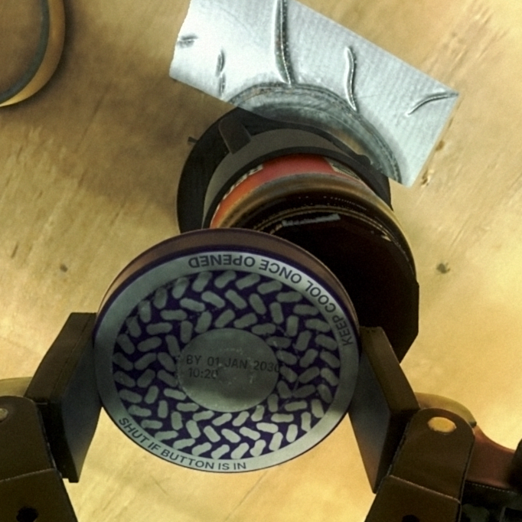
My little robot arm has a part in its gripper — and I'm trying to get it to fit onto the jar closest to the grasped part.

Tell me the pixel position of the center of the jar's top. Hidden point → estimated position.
(319, 321)

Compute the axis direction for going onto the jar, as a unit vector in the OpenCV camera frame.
[-0.05, -0.46, 0.88]

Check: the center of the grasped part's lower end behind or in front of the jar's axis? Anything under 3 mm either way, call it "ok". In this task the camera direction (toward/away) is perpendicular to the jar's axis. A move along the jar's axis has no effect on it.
In front

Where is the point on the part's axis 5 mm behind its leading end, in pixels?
(228, 364)

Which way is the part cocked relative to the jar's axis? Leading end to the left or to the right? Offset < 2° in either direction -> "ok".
ok

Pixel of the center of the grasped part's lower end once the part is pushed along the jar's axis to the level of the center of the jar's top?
(230, 319)

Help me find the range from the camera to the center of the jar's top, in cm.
16.1 cm

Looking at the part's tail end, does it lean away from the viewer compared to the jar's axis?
Yes

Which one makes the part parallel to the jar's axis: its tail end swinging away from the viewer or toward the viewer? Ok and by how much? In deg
5° toward

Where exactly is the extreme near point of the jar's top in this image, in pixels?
(310, 219)

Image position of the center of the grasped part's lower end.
(228, 353)
